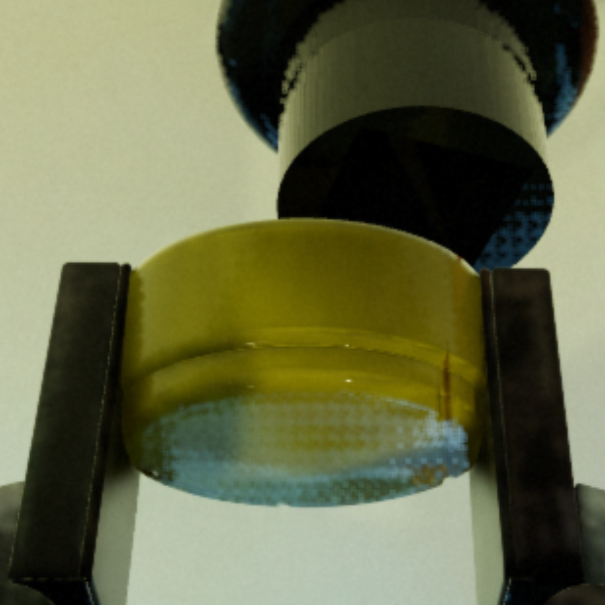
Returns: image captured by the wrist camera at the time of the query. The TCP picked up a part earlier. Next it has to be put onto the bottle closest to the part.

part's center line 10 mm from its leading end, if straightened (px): (303,381)

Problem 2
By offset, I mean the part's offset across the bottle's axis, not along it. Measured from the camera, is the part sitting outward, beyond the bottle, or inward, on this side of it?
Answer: Inward

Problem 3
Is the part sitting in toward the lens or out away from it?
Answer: in
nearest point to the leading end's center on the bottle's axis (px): (420,310)

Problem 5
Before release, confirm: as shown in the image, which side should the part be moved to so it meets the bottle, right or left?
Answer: Right

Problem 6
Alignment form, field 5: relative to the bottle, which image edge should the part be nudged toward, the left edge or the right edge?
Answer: Right edge
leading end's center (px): (305,307)

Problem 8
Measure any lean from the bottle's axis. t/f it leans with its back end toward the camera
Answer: false

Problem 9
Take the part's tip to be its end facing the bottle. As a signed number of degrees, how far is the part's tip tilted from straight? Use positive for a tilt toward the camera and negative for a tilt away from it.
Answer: +13°
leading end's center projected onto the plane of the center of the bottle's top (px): (306,205)
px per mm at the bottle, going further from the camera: 5.9
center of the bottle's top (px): (414,208)
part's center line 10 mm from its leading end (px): (304,391)
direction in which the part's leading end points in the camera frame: [-0.01, -0.91, 0.42]
